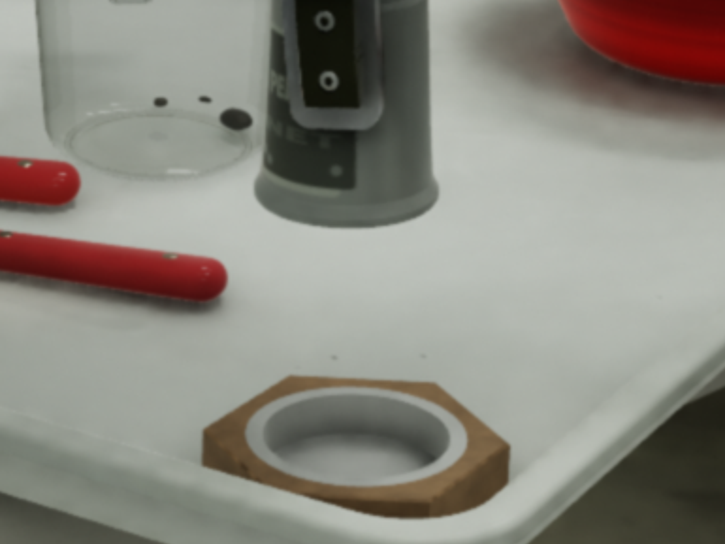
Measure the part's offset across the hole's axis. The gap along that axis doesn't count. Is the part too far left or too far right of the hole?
left
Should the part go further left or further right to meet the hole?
right
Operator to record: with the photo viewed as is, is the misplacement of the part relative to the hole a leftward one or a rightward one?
Leftward
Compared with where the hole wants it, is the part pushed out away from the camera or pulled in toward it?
Pushed out
